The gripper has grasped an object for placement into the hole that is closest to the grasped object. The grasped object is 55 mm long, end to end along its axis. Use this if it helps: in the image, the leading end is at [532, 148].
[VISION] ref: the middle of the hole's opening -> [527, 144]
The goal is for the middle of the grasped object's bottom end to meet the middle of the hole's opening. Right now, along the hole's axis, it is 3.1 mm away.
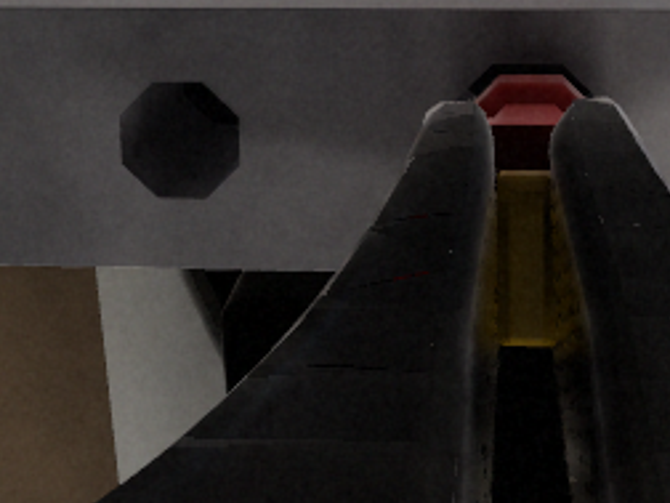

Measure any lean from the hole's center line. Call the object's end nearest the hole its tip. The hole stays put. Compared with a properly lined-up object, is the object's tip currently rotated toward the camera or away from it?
The tip is rotated 9.7° away from the camera.
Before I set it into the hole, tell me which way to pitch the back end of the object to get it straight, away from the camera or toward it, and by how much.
Away from the camera by 9.7°
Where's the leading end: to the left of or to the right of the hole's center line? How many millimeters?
right, 0.5 mm
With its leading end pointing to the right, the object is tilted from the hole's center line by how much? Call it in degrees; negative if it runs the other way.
0.4
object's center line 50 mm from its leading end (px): [527, 251]
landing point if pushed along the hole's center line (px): [532, 140]
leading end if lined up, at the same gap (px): [527, 152]
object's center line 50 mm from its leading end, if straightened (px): [528, 345]
